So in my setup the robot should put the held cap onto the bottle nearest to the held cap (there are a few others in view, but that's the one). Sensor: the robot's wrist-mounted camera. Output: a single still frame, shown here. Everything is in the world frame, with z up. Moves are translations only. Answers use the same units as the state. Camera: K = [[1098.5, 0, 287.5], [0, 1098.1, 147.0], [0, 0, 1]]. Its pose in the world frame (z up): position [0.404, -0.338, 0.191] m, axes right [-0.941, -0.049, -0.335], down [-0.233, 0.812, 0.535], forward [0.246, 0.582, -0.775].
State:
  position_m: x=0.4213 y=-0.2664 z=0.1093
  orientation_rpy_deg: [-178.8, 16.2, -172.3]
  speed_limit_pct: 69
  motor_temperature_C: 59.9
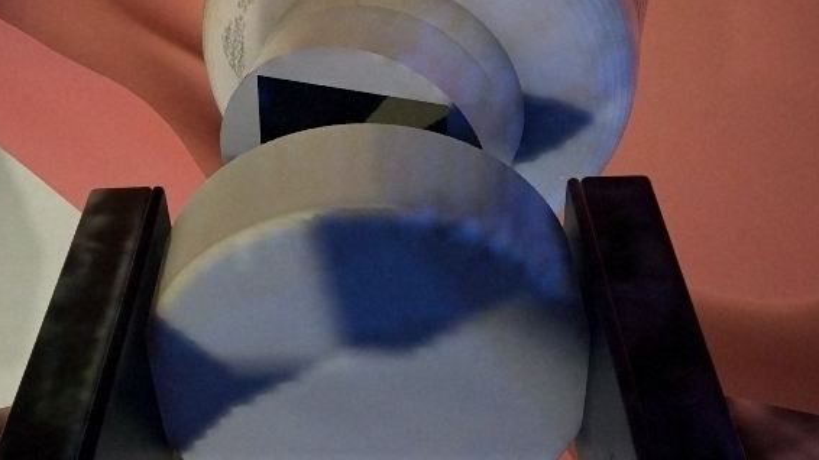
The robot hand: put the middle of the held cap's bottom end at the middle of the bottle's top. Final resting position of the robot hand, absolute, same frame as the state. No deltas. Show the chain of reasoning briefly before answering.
Now at x=0.4213 y=-0.2664 z=0.1093
Move by x=0.0071 y=-0.0001 z=-0.0184
x: 0.4213 + 0.0071 = 0.4284
y: -0.2664 - 0.0001 = -0.2665
z: 0.1093 - 0.0184 = 0.0909
Answer: x=0.4284 y=-0.2665 z=0.0909
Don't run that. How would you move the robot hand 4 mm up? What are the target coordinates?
x=0.4213 y=-0.2664 z=0.1133
